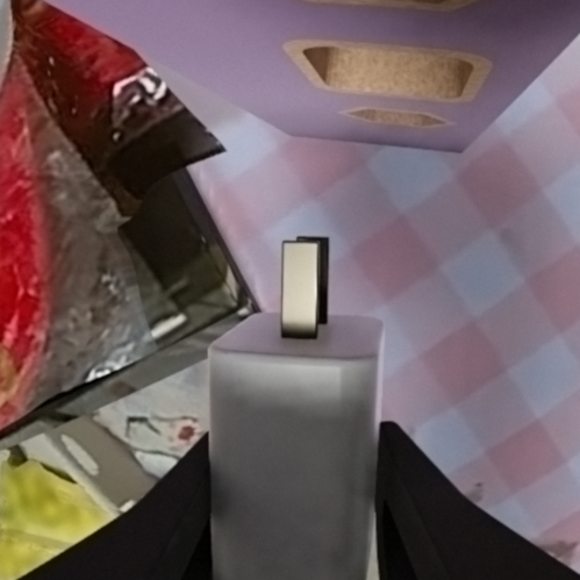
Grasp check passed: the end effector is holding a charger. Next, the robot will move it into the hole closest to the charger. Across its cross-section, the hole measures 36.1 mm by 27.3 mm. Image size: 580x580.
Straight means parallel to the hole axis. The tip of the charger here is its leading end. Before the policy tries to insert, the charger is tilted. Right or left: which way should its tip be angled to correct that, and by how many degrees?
Right, 6 degrees
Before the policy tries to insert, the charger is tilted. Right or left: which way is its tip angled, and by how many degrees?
Left, 6 degrees
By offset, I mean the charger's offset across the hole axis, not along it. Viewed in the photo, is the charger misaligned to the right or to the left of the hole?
Left
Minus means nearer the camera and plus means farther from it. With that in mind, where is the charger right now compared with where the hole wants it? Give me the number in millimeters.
-3.7 mm
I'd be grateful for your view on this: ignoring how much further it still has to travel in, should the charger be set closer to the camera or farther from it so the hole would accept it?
farther
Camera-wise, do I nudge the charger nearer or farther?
farther
